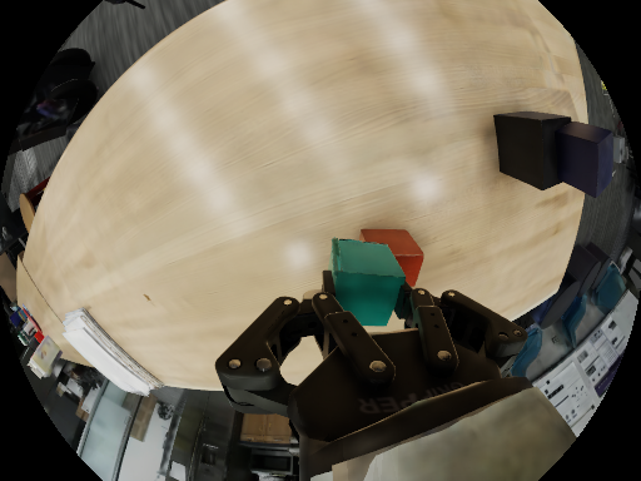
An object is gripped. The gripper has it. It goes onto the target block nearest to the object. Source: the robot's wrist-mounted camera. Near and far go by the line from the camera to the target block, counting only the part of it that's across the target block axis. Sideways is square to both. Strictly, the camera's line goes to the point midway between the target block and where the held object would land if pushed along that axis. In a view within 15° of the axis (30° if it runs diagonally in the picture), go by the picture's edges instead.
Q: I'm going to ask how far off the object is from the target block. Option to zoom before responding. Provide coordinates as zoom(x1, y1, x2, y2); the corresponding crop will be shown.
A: zoom(240, 120, 490, 370)
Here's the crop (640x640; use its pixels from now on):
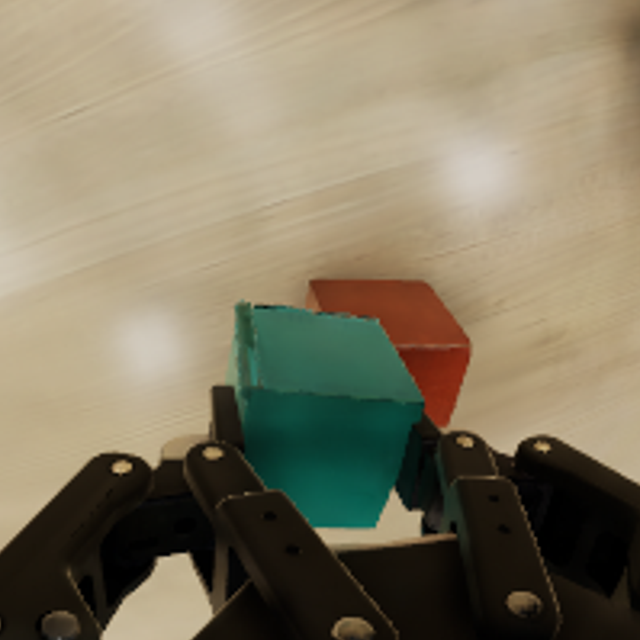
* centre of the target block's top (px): (393, 406)
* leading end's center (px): (295, 372)
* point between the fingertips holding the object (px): (303, 409)
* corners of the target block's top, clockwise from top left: (334, 345), (476, 345), (440, 455), (313, 461)
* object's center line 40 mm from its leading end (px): (318, 452)
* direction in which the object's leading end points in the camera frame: [-0.02, -0.42, 0.91]
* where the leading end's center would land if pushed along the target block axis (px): (293, 367)
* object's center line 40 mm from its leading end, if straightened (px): (316, 460)
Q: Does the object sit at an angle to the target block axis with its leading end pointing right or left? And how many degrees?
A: left, 1.6°
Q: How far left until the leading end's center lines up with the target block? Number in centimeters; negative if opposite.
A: -2.69
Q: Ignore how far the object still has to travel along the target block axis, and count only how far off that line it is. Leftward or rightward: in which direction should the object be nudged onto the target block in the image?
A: Rightward
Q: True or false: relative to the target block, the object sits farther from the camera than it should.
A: False
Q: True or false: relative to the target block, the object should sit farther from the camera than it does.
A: True
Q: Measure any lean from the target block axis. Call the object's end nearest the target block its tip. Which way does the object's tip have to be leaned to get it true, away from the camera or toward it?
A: Toward
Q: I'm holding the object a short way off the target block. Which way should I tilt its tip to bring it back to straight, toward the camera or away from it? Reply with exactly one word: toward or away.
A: toward
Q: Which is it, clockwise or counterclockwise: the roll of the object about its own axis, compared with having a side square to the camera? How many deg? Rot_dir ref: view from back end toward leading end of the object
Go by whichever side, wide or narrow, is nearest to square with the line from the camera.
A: clockwise, 25.5°
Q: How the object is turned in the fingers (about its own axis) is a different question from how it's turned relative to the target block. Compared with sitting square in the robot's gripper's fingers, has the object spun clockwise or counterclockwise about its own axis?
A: clockwise
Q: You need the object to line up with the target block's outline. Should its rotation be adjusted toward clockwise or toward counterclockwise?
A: It should be adjusted toward counterclockwise.
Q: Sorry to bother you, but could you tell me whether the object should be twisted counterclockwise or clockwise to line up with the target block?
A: Counterclockwise
